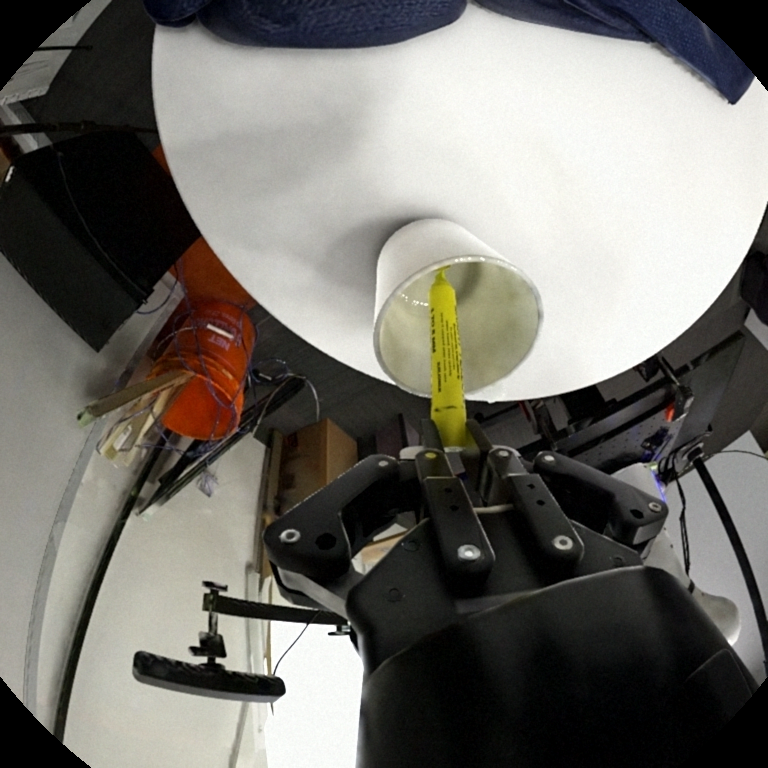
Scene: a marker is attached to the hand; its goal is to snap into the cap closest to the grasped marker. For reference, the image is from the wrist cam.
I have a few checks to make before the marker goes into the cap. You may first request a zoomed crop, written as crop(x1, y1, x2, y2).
crop(390, 230, 490, 330)
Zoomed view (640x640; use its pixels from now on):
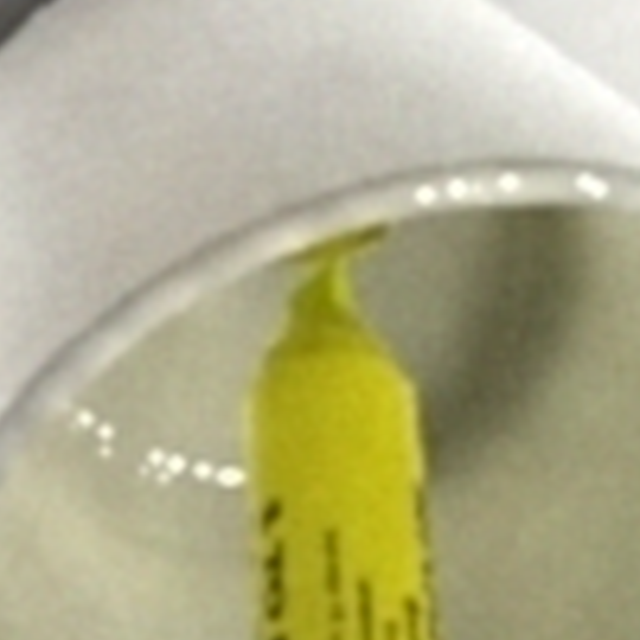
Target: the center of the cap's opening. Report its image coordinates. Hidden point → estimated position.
(315, 232)
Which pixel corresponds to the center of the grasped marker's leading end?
(322, 267)
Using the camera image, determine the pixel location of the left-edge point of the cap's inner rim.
(242, 243)
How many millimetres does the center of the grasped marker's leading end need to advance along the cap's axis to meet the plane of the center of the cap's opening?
4.9 mm
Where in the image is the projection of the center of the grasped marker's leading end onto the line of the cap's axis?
(323, 275)
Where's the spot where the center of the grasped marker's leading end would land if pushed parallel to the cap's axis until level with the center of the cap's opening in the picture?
(314, 223)
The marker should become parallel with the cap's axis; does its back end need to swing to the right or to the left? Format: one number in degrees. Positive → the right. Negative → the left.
4
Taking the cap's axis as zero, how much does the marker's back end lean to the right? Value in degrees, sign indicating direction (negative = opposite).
-4
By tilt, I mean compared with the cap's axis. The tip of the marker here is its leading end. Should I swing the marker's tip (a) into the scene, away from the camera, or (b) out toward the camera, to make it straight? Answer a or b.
b
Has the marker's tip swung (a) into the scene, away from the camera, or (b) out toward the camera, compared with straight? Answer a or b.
a
